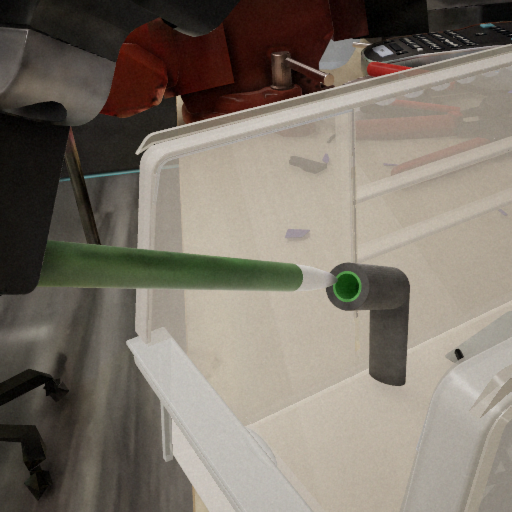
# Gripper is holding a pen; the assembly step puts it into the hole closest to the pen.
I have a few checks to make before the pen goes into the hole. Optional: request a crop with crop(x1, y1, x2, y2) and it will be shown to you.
crop(290, 230, 390, 330)
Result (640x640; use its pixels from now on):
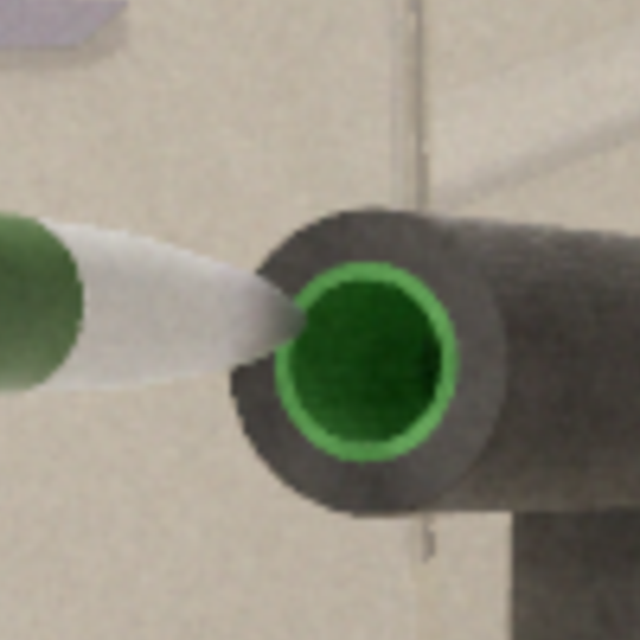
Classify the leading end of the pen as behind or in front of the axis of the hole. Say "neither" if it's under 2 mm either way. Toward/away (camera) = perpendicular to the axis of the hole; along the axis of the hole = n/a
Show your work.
Leading end at [296, 321], hole at [364, 361]
Gap along the axis ≈ 2.6 mm
Pushed straight in, it lands at [317, 322]
Its miss has a component of 48.4 px away from the viewer
Scale that way ≈ 16.92 px/mm
Offset = 48.4 / 16.92 = 2.9 mm
=> behind
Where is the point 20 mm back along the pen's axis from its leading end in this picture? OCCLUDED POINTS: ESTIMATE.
[122, 311]
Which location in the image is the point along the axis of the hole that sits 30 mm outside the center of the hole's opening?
[98, 352]
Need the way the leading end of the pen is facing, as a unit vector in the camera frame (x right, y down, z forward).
[0.54, 0.06, 0.84]
